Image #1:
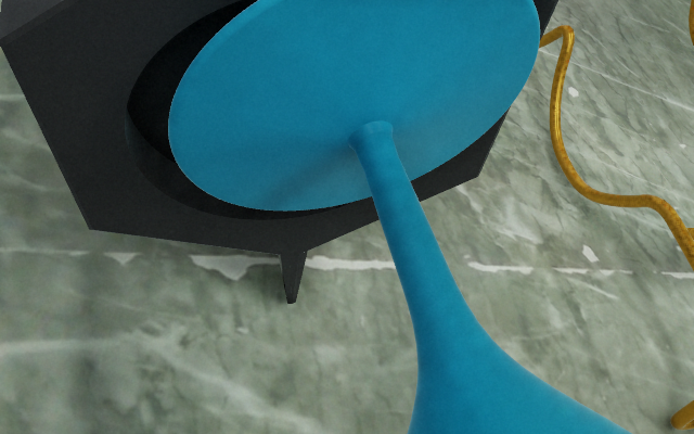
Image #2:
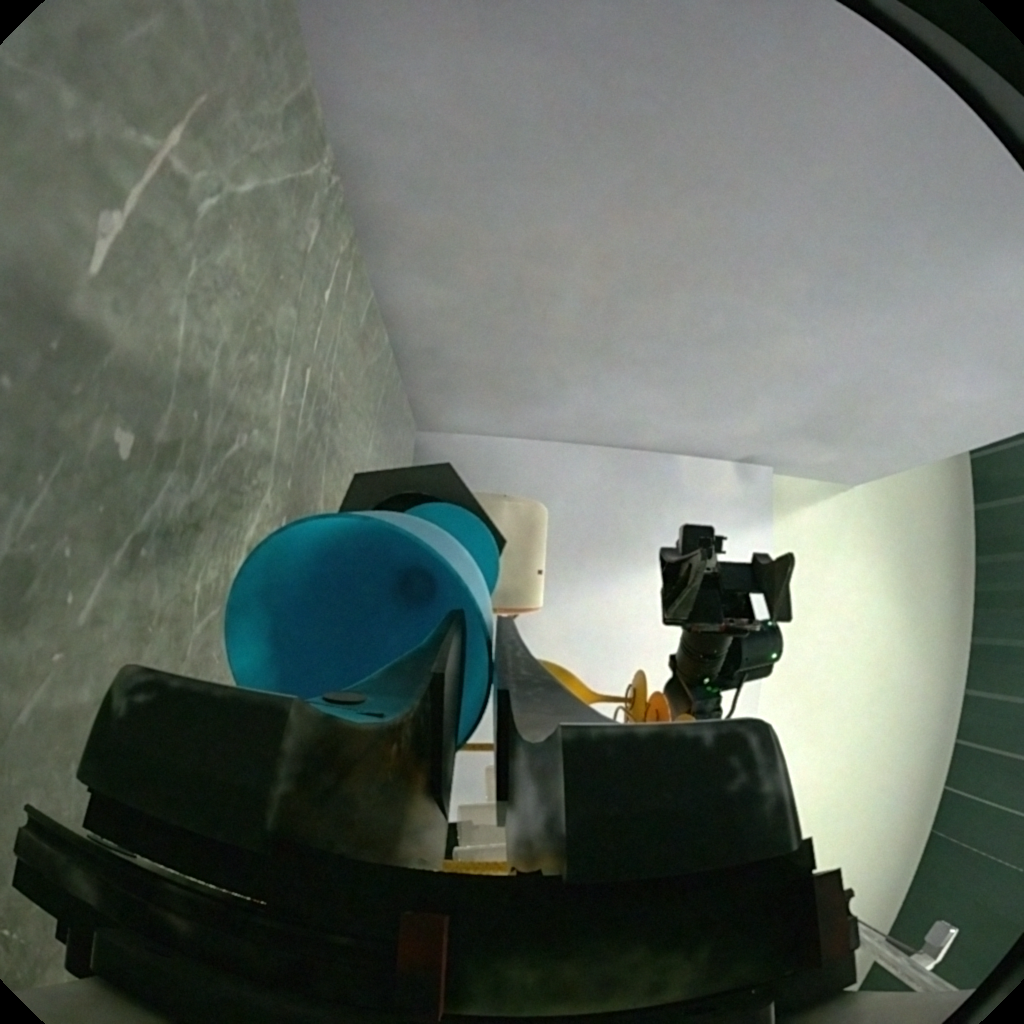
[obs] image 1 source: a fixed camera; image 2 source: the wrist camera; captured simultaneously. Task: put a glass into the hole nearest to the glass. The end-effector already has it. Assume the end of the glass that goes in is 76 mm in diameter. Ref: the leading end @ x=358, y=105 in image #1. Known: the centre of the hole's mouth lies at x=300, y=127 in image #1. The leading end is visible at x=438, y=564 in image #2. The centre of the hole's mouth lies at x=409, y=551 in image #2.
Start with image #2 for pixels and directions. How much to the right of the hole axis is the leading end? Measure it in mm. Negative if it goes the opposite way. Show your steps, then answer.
Leading end at x=438, y=564, hole at x=409, y=551
Gap along the axis ≈ 11.3 mm
Pushed straight in, it lands at x=439, y=563
Its miss has a component of 29.8 px to the right
Scale that way ≈ 1.55 px/mm
Offset = 29.8 / 1.55 = 19.2 mm
Final answer: 19.2
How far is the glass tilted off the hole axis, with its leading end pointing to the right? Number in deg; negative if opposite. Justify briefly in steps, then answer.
Leading end at x=438, y=564
50 mm back along its center line: x=422, y=580
If it were straight, that would be at x=430, y=571
The difference has a component of 8.1 px to the left
At about 1.94 px/mm, that's 8.1 / 1.94 = 4.2 mm
Its back end leans asin(4.2 / 50) = 5° that way, so its leading end points to the right
Final answer: 5
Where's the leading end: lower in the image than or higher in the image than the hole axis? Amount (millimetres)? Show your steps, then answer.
Leading end at x=438, y=564, hole at x=409, y=551
Gap along the axis ≈ 11.3 mm
Pushed straight in, it lands at x=439, y=563
Its miss has a component of 11.4 px toward the bottom of the picture
Scale that way ≈ 1.56 px/mm
Offset = 11.4 / 1.56 = 7.3 mm
Final answer: 7.3 mm lower
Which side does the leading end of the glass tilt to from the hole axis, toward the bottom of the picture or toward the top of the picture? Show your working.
Leading end at x=438, y=564
50 mm back along its center line: x=422, y=580
If it were straight, that would be at x=430, y=571
The difference has a component of 9.4 px toward the bottom of the picture
At about 1.95 px/mm, that's 9.4 / 1.95 = 4.8 mm
Its back end leans asin(4.8 / 50) = 6° that way, so its leading end points toward the top of the picture
Final answer: up
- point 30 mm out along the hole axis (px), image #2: x=402, y=554
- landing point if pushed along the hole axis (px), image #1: x=345, y=66
